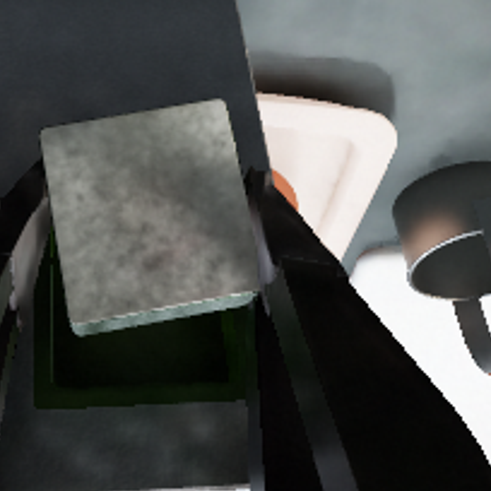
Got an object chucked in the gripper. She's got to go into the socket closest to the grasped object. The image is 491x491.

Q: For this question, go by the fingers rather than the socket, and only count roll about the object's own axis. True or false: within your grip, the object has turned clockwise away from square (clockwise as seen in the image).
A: False
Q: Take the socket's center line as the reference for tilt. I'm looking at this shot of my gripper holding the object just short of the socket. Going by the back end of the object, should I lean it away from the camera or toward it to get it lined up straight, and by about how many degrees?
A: Away from the camera, 21°
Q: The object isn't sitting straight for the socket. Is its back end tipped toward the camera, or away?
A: Toward
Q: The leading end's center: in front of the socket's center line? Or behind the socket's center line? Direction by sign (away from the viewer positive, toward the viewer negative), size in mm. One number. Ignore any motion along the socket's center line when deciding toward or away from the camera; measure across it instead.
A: 10.6
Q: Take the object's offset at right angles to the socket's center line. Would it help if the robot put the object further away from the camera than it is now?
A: No
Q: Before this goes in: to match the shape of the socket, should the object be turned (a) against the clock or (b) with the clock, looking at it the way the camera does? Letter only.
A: b
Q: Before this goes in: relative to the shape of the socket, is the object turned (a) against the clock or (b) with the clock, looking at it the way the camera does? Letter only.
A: a
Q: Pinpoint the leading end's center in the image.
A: [145, 230]
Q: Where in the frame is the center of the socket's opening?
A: [141, 297]
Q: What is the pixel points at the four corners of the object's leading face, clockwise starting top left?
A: [44, 159], [212, 131], [250, 304], [74, 337]
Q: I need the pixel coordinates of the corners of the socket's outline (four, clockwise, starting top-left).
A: [50, 221], [217, 217], [242, 381], [51, 390]
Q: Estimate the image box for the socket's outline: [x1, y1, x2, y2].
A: [50, 217, 242, 390]
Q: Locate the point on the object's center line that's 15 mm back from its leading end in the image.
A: [148, 214]
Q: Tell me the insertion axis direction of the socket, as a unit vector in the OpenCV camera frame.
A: [-0.06, 0.60, 0.79]
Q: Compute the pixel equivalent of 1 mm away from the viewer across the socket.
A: 4.3
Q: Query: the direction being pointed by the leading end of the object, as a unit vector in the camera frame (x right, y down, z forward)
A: [-0.03, 0.28, 0.96]
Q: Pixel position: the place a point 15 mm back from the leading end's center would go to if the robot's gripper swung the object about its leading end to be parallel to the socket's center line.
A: [150, 188]
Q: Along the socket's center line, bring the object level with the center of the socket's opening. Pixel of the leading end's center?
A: [142, 253]
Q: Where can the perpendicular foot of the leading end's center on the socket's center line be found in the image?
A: [143, 275]
